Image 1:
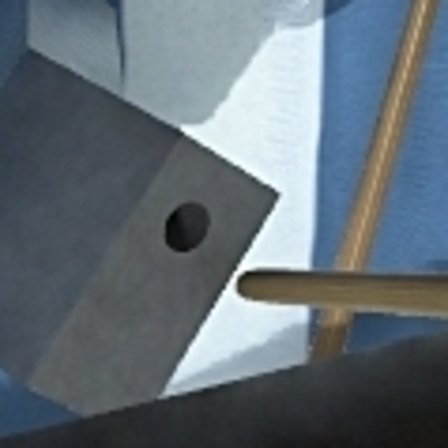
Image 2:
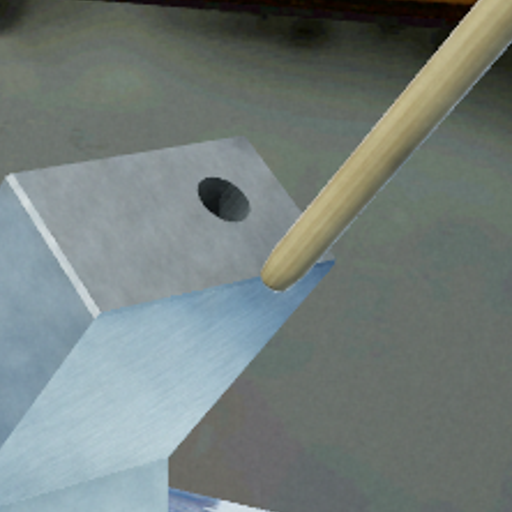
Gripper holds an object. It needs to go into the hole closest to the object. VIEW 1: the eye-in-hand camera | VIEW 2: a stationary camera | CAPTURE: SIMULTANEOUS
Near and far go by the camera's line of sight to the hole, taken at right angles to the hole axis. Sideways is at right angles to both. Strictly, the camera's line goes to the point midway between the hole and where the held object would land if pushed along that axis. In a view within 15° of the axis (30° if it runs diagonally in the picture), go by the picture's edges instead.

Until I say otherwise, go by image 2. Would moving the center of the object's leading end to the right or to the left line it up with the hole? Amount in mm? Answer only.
8.6 mm left
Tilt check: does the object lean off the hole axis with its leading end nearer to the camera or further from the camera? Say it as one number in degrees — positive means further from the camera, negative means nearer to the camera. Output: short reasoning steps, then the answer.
If it were straight, the object would be seen about 51° from end-on
It's seen about 68° from end-on
Its back end leans 68 - 51 = 17° further from the camera, so its leading end points nearer to the camera
Answer: -17
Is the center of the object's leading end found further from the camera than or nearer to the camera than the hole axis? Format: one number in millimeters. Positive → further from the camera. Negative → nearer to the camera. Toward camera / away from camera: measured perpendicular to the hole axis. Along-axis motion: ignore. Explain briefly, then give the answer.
Image 2: leading end at (269, 285), hole at (224, 199)
Image 1: leading end at (242, 284), hole at (187, 226)
Let g be the gap along the axis, d the offset away from image 2's camera, and s the offset to the right in image 2
s ≈ 8.6 mm
In image 2 it looks -4.1 mm out along the axis: 0.79 g + 0.61 d - 0.02 s = -4.1
In image 1 it looks 2.2 mm across the axis (down is positive): -0.88 d - 0.47 s = 2.2
Solving: g = 0.5 mm, d = -7.1 mm
Answer: -7.1
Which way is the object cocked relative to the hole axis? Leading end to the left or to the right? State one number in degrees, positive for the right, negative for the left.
-1
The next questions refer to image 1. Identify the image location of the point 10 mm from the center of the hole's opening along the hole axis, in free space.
(234, 255)
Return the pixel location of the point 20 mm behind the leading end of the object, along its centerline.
(348, 290)
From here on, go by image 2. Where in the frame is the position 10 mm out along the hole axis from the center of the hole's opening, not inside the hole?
(273, 133)
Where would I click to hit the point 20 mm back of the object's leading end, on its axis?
(403, 129)
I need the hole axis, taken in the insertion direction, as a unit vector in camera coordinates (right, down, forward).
[-0.32, 0.65, 0.69]
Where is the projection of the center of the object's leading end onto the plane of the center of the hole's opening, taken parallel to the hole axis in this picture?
(267, 288)
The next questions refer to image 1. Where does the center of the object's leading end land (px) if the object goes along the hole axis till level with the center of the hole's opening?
(240, 282)
